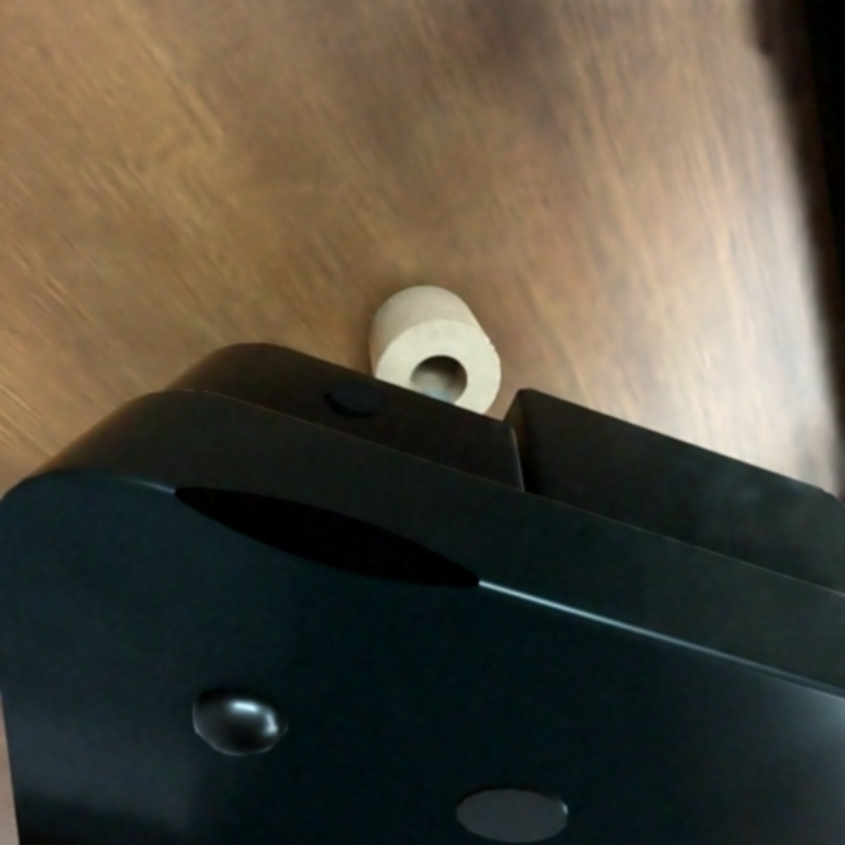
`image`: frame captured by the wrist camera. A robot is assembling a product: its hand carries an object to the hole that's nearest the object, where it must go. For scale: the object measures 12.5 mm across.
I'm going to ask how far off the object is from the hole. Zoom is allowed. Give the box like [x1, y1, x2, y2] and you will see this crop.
[350, 330, 510, 490]
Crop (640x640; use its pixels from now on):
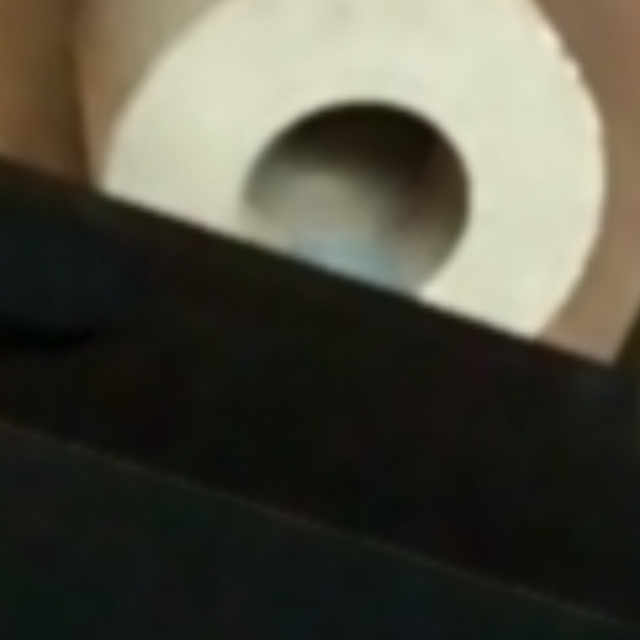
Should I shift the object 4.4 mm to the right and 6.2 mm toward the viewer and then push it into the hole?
Not yet. Tilt the object's rear end 5° to the left and 4° toward the viewer, pivoting on its leading end. Then make that move, and guide it straight in.
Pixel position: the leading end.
[320, 310]
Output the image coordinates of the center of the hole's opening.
[355, 209]
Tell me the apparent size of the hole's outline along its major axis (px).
238
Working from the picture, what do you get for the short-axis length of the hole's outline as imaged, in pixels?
209
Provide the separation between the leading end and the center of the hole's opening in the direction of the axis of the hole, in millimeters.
0.9
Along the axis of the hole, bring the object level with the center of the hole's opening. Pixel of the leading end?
[318, 304]
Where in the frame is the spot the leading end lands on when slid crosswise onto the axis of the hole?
[357, 214]
